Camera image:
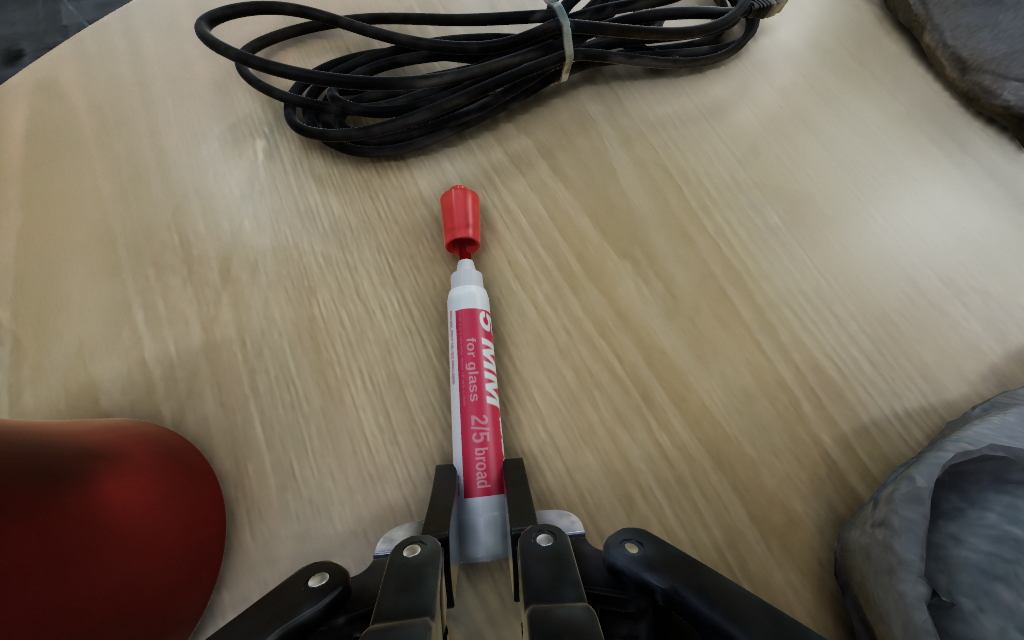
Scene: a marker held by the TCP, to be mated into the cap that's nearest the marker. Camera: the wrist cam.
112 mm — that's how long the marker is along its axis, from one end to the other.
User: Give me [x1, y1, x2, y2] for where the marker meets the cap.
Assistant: [430, 190, 530, 290]
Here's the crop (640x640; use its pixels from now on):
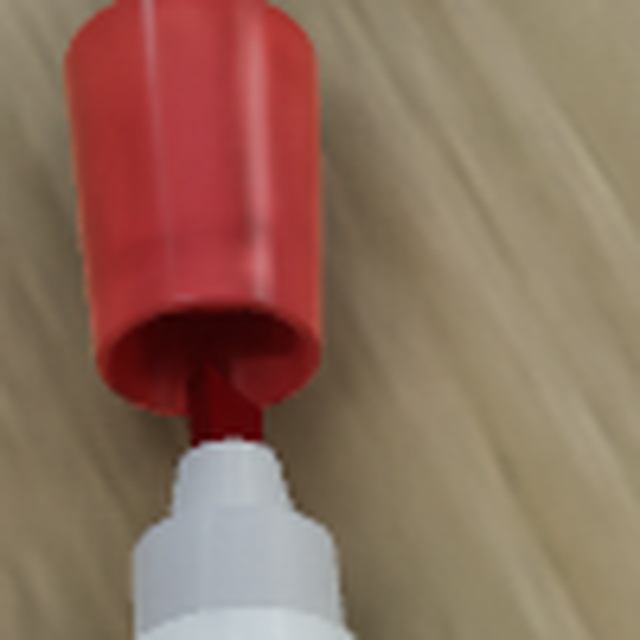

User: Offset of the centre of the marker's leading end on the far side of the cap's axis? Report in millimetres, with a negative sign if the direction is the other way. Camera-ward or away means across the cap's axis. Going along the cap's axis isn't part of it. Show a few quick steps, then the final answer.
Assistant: Leading end at x=212, y=376, cap at x=208, y=361
Gap along the axis ≈ 2.5 mm
Pushed straight in, it lands at x=210, y=343
Its miss has a component of 18.5 px to the near side
Scale that way ≈ 8.21 px/mm
Offset = 18.5 / 8.21 = 2.3 mm
So: -2.3

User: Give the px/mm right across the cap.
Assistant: 15.2

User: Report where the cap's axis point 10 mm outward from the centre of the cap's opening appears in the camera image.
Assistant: x=217, y=494

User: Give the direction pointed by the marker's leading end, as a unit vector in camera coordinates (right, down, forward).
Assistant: [-0.10, -0.92, 0.37]
